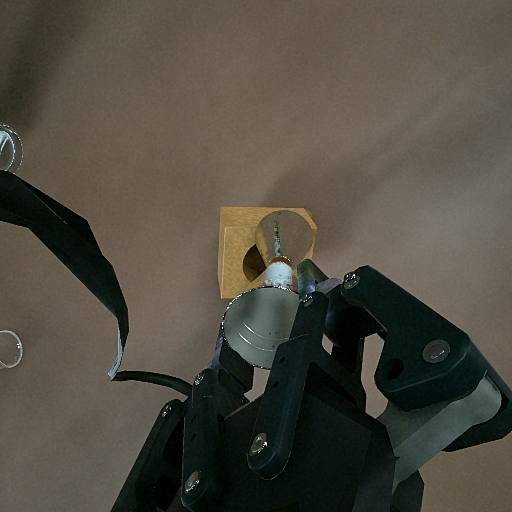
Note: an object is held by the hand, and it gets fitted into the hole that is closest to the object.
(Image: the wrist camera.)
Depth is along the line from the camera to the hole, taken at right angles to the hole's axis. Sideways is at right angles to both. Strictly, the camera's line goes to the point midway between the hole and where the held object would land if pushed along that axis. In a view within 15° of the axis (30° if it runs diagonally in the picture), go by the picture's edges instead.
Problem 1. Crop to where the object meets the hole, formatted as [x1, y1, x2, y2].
[190, 120, 450, 380]
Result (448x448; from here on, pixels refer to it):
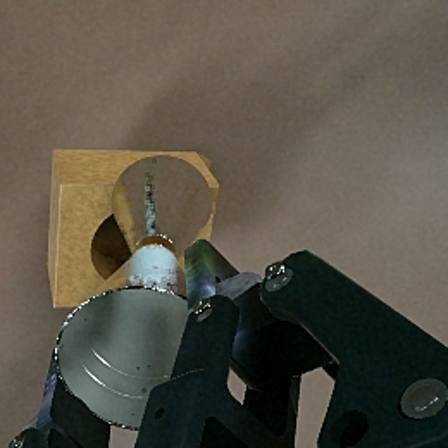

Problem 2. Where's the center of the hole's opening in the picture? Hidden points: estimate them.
(138,247)

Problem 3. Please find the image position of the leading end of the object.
(161,203)

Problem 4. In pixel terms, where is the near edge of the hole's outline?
(121,209)

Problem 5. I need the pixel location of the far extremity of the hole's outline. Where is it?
(155,283)

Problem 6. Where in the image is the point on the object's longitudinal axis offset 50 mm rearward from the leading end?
(155,255)

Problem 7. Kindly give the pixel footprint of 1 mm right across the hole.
2.2

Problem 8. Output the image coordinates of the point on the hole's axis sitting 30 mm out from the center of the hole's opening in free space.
(152,284)

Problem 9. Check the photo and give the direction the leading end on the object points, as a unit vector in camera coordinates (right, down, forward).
[0.11, -0.42, 0.90]

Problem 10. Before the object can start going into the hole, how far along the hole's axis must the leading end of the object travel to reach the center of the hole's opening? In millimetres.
7 mm

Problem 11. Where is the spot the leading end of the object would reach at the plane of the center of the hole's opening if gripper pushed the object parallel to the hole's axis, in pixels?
(157,195)

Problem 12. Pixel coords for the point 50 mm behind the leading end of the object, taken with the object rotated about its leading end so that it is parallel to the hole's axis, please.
(192,264)

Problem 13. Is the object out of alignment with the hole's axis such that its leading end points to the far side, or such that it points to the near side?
Far side

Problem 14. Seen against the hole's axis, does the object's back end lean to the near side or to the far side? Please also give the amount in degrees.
Near side, 11 degrees

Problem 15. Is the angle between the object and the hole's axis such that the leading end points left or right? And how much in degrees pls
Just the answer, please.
Right, 13 degrees

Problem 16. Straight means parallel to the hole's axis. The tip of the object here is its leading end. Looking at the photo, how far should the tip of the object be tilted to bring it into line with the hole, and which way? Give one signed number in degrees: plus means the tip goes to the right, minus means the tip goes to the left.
-13°

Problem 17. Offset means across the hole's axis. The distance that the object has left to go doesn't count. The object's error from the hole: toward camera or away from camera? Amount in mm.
Toward camera, 21 mm.

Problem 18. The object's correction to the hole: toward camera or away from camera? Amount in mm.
Away from camera, 21 mm.
